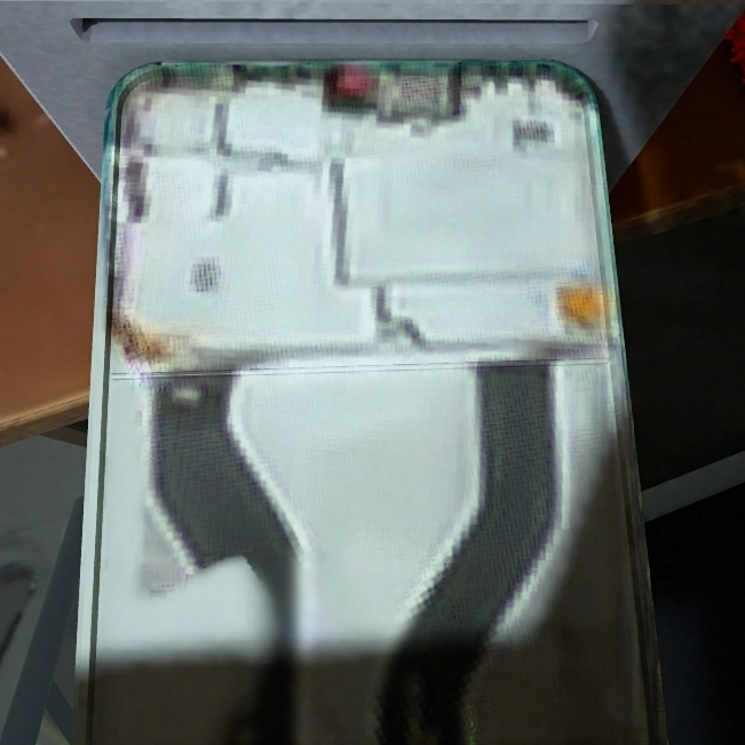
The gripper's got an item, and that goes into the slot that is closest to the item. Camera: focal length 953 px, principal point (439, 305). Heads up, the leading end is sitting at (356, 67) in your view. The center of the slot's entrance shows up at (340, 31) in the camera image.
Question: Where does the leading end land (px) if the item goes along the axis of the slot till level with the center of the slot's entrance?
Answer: (356, 60)
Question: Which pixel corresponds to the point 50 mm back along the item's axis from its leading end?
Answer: (366, 398)
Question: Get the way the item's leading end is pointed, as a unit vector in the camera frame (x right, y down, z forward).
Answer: [-0.05, -0.96, 0.28]
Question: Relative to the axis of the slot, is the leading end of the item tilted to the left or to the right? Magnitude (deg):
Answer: Left, 1 deg
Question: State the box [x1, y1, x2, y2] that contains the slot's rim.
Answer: [68, 18, 600, 43]
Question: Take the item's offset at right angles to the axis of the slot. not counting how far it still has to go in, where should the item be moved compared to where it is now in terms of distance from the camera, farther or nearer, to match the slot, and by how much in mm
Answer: nearer, 8.7 mm
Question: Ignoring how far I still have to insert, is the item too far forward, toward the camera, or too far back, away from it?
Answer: It's too far back.
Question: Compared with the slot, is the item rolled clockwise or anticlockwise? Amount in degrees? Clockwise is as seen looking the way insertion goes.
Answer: Clockwise, 1 deg
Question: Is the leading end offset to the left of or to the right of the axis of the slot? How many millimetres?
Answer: Right, 2.2 mm
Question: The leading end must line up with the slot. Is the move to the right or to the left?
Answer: Left
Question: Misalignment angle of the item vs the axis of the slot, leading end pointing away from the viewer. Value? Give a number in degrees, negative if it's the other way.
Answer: 4
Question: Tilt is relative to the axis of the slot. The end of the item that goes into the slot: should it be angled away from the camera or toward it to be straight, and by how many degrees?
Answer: Toward the camera, 4°
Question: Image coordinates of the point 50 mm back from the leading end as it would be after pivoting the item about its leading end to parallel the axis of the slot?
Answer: (362, 402)
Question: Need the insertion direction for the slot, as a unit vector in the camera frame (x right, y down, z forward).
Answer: [-0.04, -0.98, 0.22]
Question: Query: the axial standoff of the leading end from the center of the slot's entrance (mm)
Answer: 1.0 mm
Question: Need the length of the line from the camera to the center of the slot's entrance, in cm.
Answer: 13.9 cm
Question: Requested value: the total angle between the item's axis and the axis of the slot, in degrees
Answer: 4 deg
